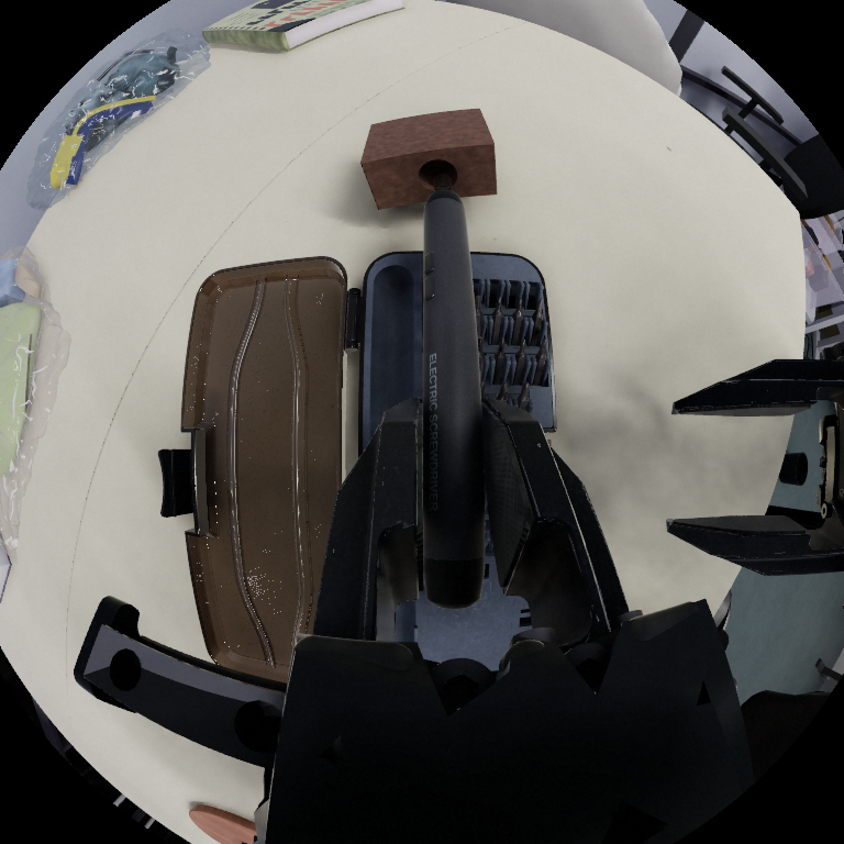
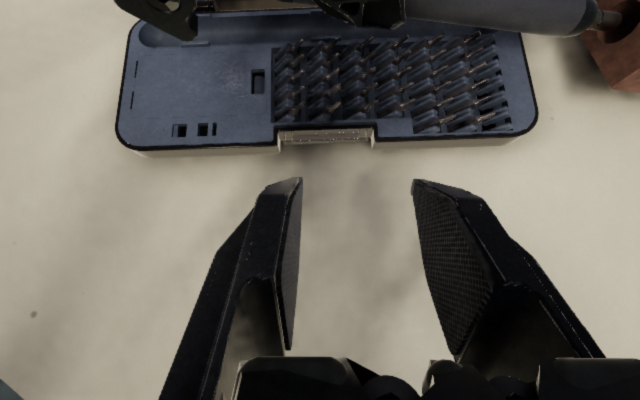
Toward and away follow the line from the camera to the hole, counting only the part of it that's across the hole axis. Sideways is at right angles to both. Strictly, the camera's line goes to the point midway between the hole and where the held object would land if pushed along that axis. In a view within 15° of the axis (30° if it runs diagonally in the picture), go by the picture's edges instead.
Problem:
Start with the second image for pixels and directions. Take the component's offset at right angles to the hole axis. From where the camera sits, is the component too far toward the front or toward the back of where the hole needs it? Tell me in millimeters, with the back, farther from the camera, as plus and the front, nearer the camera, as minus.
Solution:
-1.8 mm

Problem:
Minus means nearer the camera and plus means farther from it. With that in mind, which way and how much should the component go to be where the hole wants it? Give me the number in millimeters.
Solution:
+1.8 mm

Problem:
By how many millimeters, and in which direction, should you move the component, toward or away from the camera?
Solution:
1.8 mm away from the camera

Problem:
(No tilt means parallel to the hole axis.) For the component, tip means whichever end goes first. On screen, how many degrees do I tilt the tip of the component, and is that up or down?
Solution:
2°, down

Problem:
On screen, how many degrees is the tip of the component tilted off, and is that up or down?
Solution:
2°, up

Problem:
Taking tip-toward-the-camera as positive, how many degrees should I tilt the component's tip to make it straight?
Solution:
-2 degrees

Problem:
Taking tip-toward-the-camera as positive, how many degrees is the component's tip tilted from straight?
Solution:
2 degrees

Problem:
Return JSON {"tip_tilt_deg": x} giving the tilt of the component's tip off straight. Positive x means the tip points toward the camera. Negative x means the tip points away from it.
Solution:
{"tip_tilt_deg": 2}
